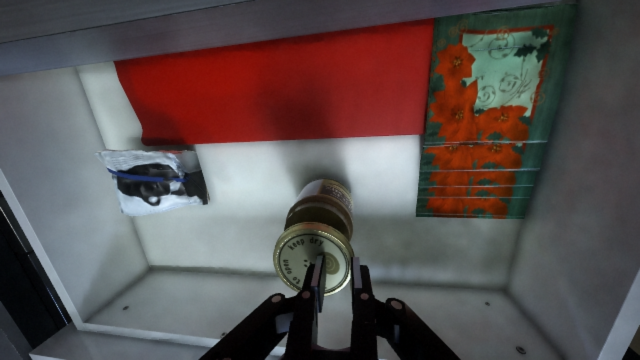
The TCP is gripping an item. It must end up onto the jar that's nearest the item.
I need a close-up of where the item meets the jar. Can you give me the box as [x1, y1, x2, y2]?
[270, 160, 400, 290]
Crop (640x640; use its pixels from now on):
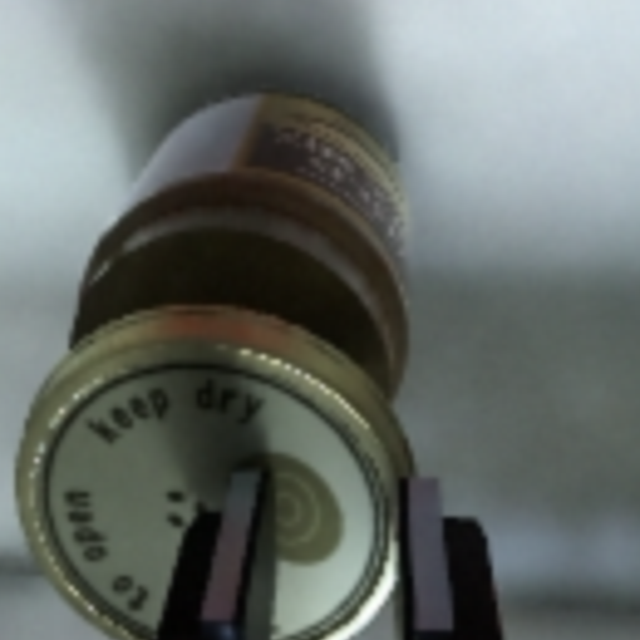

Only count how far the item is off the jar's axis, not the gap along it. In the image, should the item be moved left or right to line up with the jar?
Left

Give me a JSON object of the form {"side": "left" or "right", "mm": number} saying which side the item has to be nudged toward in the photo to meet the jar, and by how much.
{"side": "left", "mm": 4}

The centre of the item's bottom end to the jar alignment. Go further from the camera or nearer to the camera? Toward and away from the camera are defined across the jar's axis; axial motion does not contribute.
nearer
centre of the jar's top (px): (226, 377)
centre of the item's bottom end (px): (216, 482)
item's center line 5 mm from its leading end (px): (211, 500)
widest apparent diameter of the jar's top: 330 px
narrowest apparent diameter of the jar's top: 278 px
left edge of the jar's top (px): (69, 330)
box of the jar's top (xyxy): [70, 227, 391, 515]
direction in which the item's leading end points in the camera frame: [0.14, -0.29, 0.95]
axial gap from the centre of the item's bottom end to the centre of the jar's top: 23 mm
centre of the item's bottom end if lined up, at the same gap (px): (205, 447)
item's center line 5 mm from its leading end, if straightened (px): (211, 501)
